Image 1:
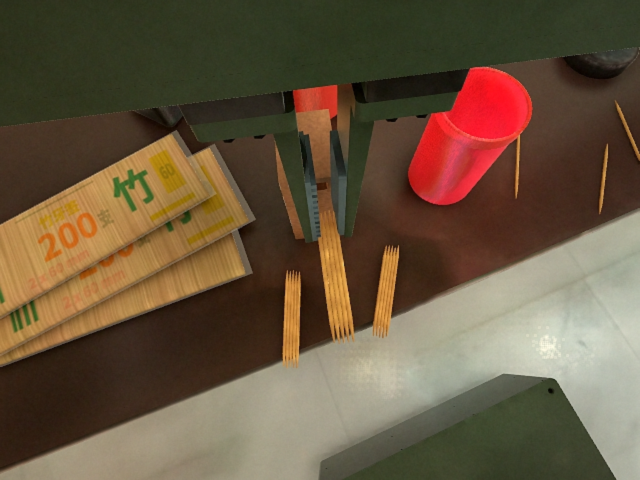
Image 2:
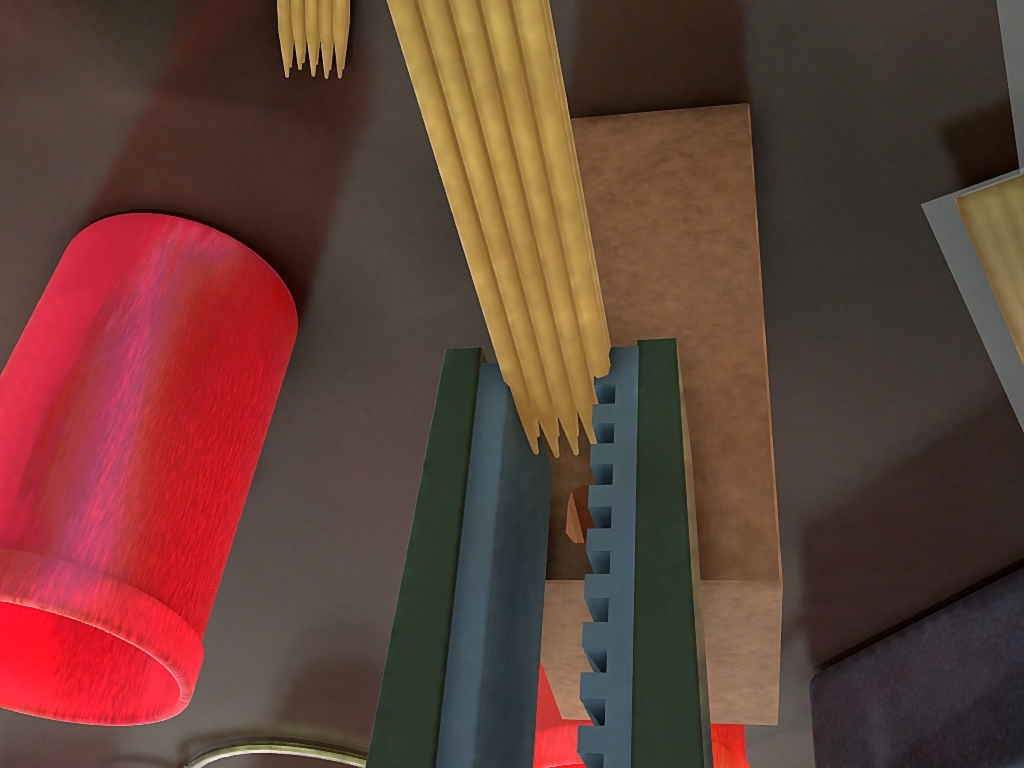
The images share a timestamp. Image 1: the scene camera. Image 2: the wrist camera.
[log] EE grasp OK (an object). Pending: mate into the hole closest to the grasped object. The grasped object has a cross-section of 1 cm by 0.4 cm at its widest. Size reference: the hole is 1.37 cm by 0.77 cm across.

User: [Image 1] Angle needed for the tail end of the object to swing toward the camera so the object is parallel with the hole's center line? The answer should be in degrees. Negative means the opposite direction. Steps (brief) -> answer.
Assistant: If it were straight, the object would be seen about 66° from end-on
It's seen about 66° from end-on
Its tail end leans 66 - 66 = 0°
So: 0

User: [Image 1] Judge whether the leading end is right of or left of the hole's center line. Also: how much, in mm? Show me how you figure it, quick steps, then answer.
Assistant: Leading end at (324, 211), hole at (313, 187)
Gap along the axis ≈ 13.9 mm
Pushed straight in, it lands at (321, 185)
Its miss has a component of 7.6 px right
Scale that way ≈ 2.03 px/mm
Offset = 7.6 / 2.03 = 3.7 mm
So: Right, 3.7 mm

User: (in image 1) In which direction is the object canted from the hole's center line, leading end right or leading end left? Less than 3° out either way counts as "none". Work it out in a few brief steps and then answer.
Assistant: Leading end at (324, 211)
50 mm back along its center line: (340, 316)
If it were straight, that would be at (339, 317)
The difference has a component of 1.1 px right
At about 2.32 px/mm, that's 1.1 / 2.32 = 0.5 mm
Its tail end leans asin(0.5 / 50) = 1° that way, so its leading end points left
So: none

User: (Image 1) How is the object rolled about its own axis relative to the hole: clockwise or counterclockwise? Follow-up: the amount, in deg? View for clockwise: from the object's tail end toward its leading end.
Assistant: Counterclockwise, 1°

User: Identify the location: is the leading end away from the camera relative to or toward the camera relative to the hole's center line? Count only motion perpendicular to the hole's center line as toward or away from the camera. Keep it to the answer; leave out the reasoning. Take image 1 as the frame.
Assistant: Toward

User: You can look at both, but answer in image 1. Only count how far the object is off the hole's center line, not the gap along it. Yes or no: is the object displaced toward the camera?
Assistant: Yes

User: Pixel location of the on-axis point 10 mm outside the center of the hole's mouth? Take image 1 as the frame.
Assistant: (316, 205)

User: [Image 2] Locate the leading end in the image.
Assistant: (577, 448)

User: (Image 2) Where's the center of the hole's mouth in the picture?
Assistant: (627, 513)

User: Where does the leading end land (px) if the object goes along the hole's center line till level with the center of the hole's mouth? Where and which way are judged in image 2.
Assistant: (593, 520)

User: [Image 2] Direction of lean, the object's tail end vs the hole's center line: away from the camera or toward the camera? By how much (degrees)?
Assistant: 0°

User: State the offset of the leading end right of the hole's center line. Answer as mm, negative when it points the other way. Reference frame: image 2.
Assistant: -3.8

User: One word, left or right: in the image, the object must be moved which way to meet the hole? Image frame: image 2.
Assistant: right
